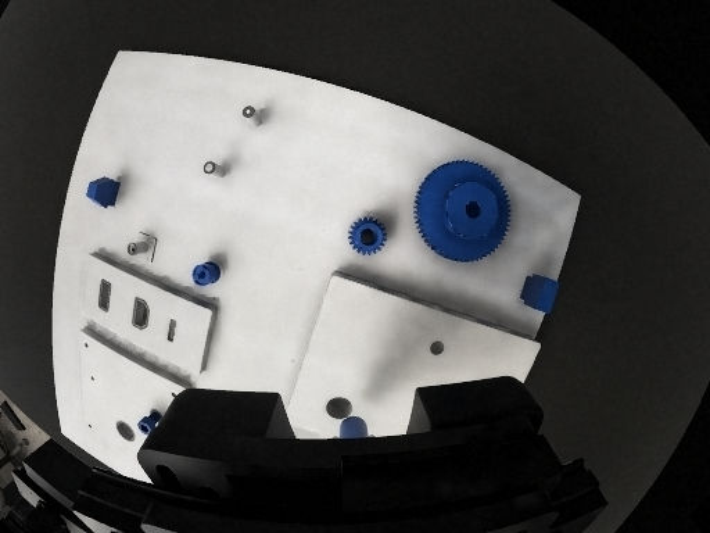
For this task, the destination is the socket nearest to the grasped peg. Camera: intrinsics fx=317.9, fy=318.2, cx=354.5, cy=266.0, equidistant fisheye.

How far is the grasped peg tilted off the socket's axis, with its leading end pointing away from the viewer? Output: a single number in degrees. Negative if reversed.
+13
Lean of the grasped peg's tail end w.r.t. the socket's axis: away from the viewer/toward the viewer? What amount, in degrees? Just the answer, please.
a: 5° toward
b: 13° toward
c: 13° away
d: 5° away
b
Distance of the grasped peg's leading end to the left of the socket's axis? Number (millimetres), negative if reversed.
-8.6
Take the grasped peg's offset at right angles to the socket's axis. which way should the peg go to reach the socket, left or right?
left
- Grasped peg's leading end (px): (353, 428)
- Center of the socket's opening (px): (339, 408)
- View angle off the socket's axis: 32°
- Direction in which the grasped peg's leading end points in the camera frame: [-0.02, 0.12, 0.99]
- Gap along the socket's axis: 22.2 mm
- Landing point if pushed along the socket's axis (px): (352, 408)
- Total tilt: 13°
